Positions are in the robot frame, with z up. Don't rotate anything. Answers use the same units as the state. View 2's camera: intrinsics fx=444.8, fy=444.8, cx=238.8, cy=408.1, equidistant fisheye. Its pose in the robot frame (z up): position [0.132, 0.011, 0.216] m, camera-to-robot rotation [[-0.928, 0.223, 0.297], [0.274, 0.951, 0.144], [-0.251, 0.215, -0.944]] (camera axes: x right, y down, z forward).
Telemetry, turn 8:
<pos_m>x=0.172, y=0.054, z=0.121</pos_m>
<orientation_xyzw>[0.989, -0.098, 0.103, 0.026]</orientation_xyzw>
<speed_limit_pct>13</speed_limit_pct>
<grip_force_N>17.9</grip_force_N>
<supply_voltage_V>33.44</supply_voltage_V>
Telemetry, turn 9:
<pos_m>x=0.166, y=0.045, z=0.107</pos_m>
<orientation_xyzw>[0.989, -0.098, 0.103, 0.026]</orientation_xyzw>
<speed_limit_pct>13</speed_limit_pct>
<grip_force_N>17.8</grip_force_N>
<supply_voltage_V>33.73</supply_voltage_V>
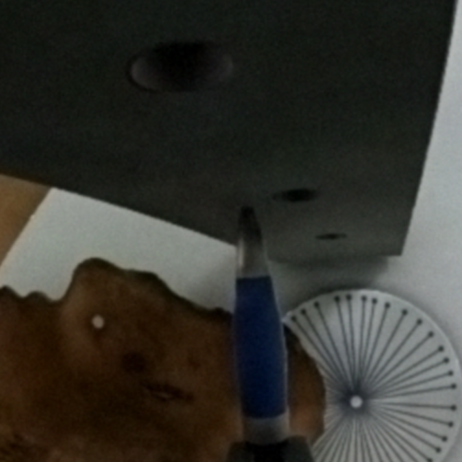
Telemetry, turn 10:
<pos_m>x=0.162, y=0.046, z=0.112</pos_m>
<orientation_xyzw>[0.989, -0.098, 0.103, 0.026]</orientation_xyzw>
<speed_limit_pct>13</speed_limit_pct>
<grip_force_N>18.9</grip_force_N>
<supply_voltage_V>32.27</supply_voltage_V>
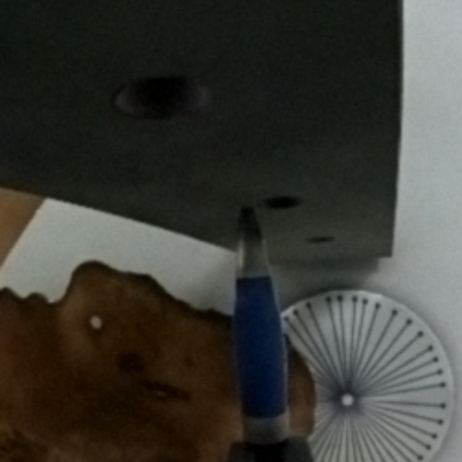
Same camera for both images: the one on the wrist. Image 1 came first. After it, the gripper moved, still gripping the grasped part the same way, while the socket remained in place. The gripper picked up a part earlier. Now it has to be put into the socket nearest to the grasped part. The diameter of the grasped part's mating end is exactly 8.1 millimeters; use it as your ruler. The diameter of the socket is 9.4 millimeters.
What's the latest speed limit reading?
13%
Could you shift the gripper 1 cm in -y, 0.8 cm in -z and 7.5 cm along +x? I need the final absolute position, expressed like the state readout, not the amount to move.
x=0.237, y=0.036, z=0.104
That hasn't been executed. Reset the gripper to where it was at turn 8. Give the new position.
x=0.172, y=0.054, z=0.121
